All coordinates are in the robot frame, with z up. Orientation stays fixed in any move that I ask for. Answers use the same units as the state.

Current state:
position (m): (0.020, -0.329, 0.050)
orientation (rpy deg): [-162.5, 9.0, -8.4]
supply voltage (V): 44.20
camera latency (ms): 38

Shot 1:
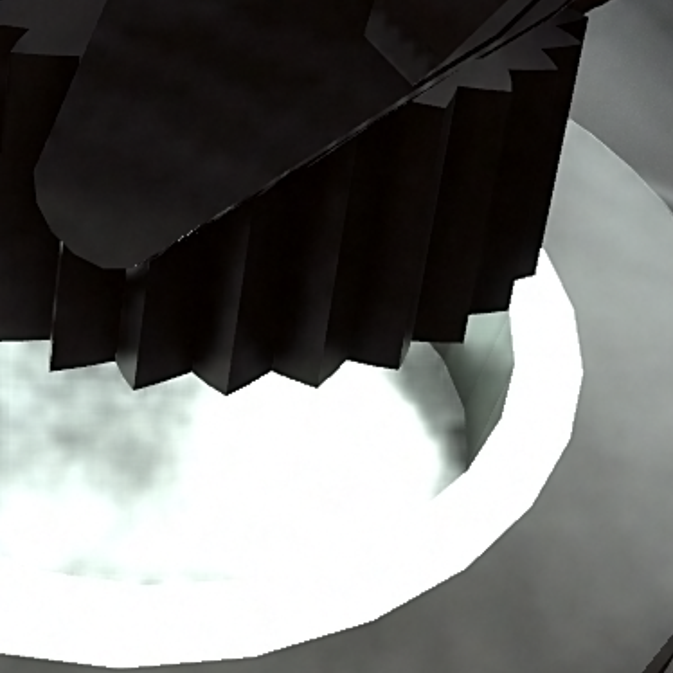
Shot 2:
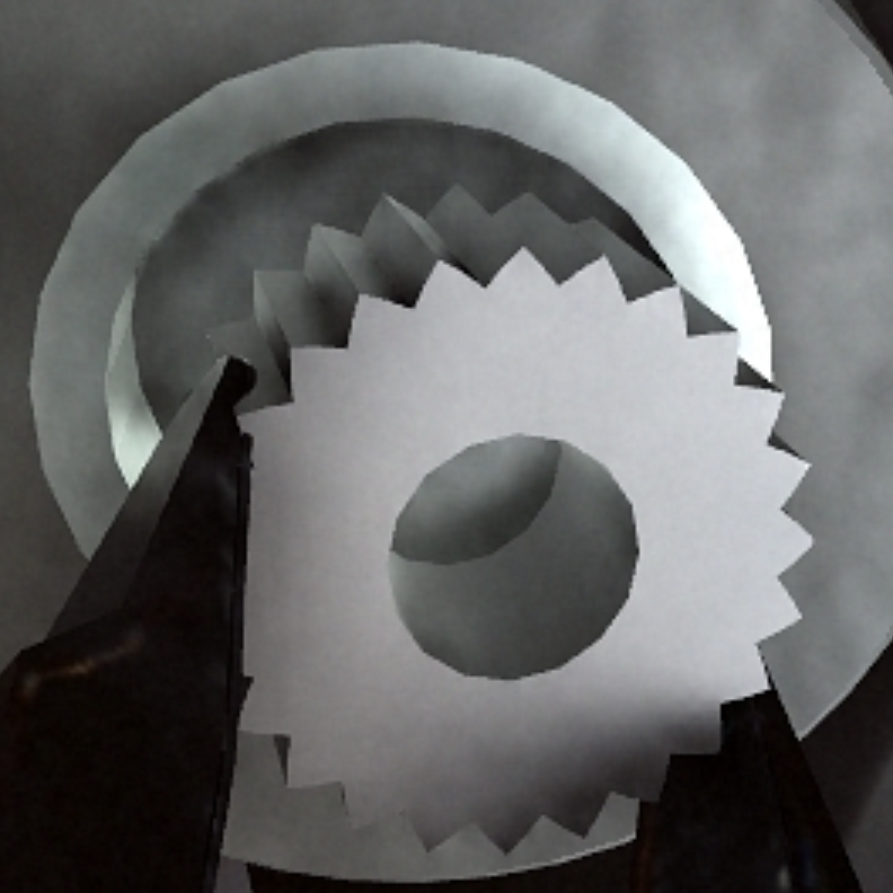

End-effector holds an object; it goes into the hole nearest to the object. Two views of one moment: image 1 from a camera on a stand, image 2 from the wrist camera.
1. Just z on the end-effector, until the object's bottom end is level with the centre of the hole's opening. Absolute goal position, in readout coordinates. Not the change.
(0.020, -0.329, 0.043)
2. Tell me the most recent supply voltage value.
44.20 V
